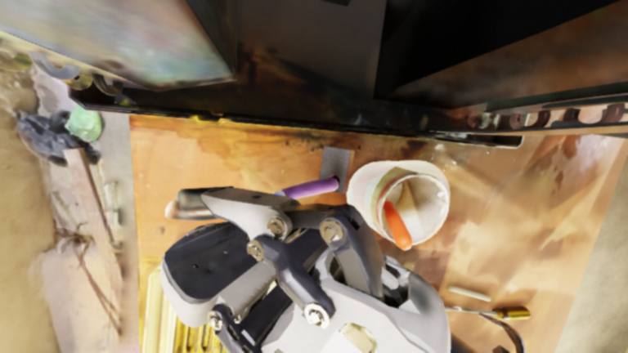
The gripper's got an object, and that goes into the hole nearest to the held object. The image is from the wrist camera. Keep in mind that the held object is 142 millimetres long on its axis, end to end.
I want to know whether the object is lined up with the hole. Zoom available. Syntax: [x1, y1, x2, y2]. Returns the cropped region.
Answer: [270, 130, 370, 230]
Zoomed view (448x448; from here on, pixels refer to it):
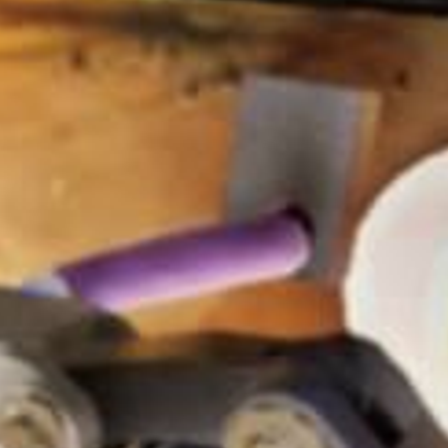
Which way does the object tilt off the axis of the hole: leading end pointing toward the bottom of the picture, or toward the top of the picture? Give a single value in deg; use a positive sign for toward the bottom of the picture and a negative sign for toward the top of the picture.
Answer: -3
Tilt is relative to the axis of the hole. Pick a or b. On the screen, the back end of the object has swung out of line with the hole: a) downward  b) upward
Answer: a
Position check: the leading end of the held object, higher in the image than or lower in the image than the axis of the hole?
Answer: Lower
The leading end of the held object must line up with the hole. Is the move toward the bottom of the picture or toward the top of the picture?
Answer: Up
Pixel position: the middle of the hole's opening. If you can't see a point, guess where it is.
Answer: (285,231)
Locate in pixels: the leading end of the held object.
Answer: (285,244)
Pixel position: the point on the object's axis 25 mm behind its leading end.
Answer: (211,258)
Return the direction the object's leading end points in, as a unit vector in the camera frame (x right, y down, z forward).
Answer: [0.67, -0.08, 0.73]
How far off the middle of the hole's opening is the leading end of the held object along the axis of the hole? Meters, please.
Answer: Hard to tell when looking along the axis: probably 0.0000 to 0.0220 m. A look from the side would help.
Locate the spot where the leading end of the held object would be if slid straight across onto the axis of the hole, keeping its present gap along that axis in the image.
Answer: (282,232)
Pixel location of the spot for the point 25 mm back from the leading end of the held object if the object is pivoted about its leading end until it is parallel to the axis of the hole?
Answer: (255,254)
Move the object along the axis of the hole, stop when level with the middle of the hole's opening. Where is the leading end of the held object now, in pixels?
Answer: (288,243)
